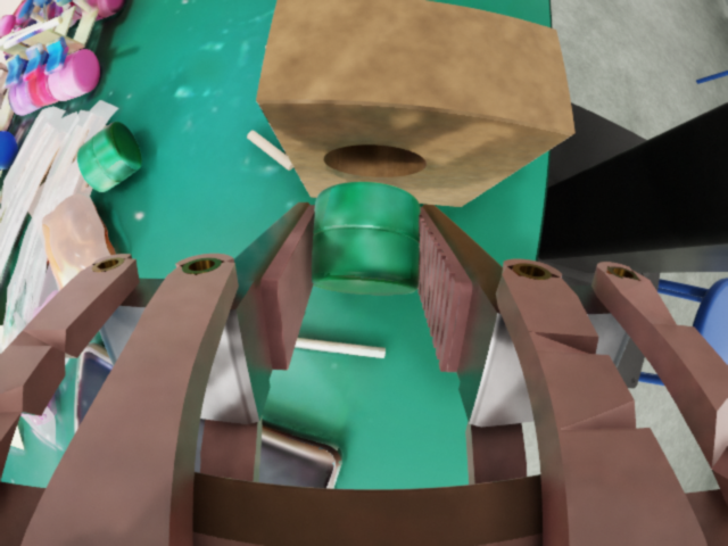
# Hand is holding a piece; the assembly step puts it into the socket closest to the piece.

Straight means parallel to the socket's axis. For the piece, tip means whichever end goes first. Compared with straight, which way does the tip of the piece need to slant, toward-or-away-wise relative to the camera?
Toward the camera
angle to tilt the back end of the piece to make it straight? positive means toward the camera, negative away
-10°
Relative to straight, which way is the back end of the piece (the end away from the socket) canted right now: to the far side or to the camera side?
Camera side
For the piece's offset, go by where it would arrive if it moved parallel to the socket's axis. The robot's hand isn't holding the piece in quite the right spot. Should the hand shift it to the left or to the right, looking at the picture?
It should shift it to the right.
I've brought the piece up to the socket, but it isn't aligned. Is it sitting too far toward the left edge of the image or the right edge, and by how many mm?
The left edge, 1.5 mm
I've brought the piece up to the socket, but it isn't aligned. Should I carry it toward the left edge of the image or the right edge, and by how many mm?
The right edge, 1.5 mm
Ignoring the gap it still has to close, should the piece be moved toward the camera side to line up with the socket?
No
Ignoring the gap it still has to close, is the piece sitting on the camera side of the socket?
Yes
